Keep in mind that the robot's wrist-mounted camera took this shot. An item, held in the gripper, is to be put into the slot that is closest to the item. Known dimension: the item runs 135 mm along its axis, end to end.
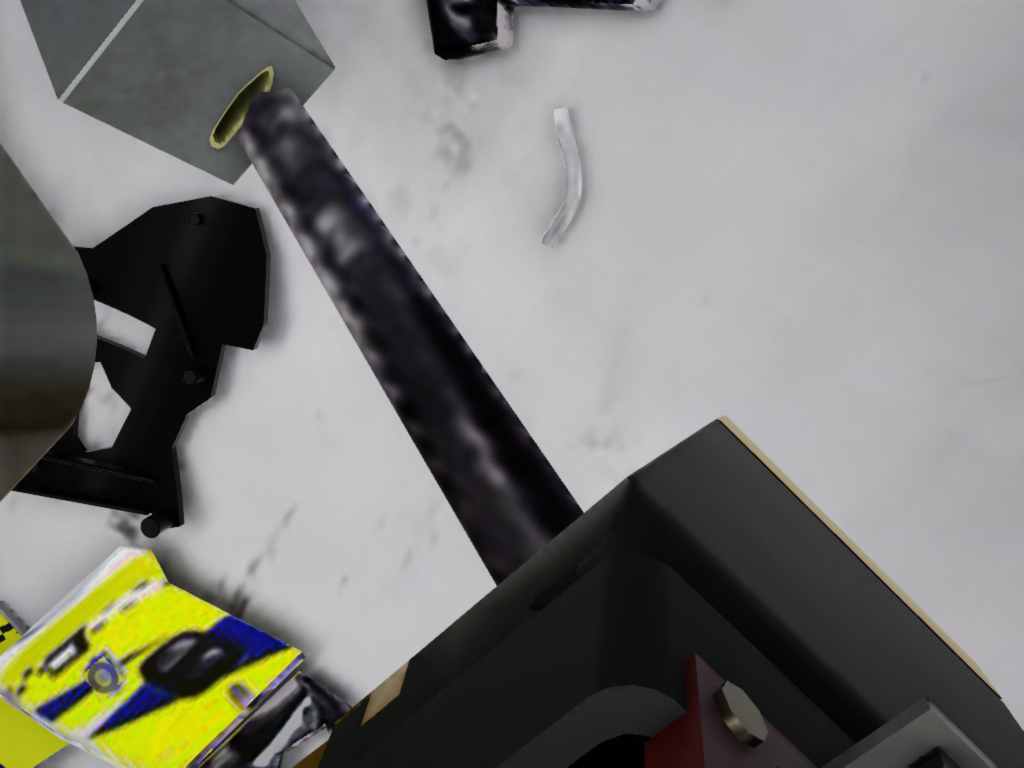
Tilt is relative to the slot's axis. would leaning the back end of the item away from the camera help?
no
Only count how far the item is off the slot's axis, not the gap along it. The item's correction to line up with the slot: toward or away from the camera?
Away
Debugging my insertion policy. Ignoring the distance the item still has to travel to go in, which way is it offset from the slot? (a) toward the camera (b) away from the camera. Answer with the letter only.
a
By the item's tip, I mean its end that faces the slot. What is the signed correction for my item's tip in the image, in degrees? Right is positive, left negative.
4°
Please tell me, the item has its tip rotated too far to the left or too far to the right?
Too far to the left.
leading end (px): [252, 98]
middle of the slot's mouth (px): [241, 107]
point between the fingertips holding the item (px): [576, 612]
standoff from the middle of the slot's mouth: 4 mm
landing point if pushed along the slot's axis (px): [243, 82]
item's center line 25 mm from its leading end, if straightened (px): [312, 212]
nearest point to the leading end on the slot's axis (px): [250, 123]
